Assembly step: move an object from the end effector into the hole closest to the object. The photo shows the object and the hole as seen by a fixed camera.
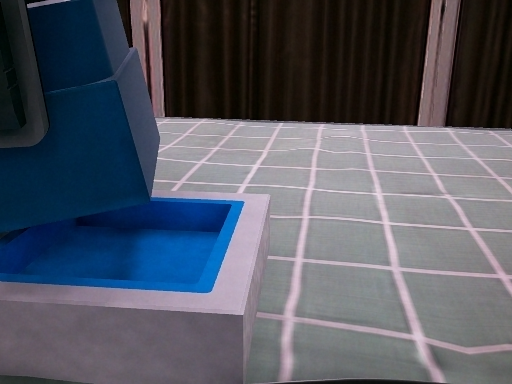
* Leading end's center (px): (69, 182)
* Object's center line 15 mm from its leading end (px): (55, 143)
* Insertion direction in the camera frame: [-0.01, 0.95, 0.31]
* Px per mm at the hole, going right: 3.1
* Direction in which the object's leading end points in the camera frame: [0.16, 0.89, 0.43]
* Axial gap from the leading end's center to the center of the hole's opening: 11.3 mm
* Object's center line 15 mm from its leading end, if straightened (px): (65, 141)
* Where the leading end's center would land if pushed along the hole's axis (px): (73, 212)
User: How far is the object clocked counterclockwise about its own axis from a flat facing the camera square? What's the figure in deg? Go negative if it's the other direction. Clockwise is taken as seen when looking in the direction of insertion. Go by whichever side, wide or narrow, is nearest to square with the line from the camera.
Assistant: -18
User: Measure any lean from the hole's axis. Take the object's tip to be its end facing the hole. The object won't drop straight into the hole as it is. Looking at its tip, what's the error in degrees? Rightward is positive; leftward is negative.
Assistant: +12°
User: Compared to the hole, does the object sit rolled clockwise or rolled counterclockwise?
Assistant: Counterclockwise
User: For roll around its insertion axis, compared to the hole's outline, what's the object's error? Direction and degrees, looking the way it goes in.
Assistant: Counterclockwise 12°
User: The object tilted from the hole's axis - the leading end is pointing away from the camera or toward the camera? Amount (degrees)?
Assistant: Away, 4°
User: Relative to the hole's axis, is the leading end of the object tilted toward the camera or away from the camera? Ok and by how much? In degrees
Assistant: Away, 4°
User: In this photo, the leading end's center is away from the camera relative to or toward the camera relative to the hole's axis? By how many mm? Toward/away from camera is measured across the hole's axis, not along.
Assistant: Away, 25.0 mm
